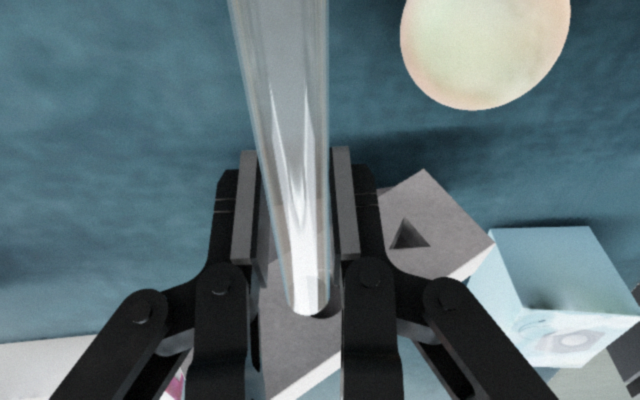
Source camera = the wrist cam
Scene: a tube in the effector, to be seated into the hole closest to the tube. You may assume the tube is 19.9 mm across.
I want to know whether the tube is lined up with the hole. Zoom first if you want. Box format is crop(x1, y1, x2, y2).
crop(200, 140, 400, 340)
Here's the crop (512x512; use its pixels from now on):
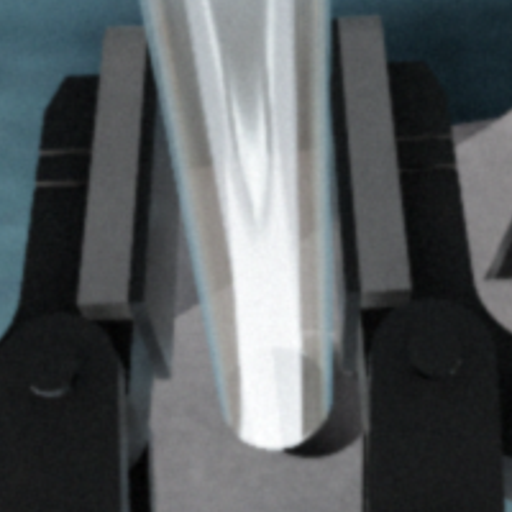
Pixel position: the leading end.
(276, 395)
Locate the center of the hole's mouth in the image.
(311, 392)
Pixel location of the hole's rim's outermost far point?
(296, 333)
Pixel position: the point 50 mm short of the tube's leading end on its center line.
(260, 241)
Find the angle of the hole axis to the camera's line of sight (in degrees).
17.4°
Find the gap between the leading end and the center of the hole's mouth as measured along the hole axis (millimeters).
8 mm
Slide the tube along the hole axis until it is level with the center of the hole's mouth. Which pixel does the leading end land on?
(280, 408)
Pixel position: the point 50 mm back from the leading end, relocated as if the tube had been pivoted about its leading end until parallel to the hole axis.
(243, 286)
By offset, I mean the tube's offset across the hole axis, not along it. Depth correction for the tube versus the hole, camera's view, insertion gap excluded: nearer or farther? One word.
farther
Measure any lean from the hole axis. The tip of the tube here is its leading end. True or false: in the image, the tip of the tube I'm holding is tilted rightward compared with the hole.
False
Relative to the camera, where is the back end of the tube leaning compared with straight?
Away from the camera
